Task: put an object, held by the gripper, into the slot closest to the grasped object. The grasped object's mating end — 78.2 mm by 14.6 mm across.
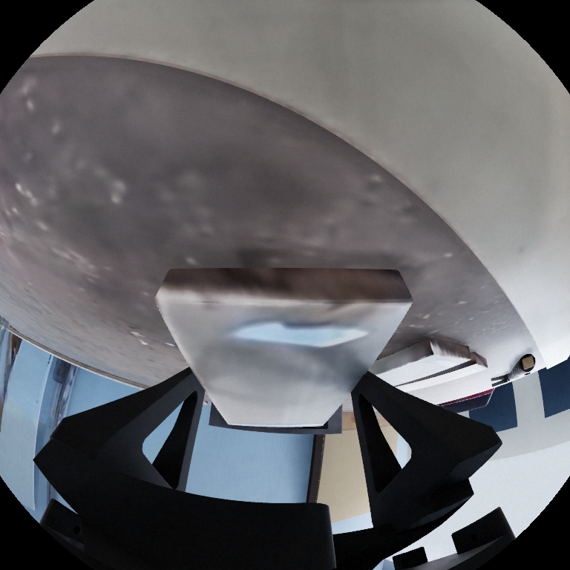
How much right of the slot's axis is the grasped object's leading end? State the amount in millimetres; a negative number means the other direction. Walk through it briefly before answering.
Leading end at (275, 419), slot at (287, 419)
Gap along the axis ≈ 13.3 mm
Pushed straight in, it lands at (271, 419)
Its miss has a component of 16.1 px left
Scale that way ≈ 1.1 px/mm
Offset = 16.1 / 1.1 = 14.6 mm
So: -14.6
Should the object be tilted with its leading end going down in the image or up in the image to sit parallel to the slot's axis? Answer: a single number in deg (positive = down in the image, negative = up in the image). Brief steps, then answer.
Leading end at (275, 419)
50 mm back along its center line: (275, 401)
If it were straight, that would be at (293, 418)
The difference has a component of 17.5 px up in the image
At about 1.51 px/mm, that's 17.5 / 1.51 = 11.6 mm
Its tail end leans asin(11.6 / 50) = 13° that way, so its leading end points down in the image
So: -13
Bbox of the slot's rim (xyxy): [242, 407, 328, 428]
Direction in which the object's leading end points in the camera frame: [-0.04, 0.72, 0.69]
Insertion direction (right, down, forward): [-0.27, 0.52, 0.81]
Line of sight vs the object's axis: 14°
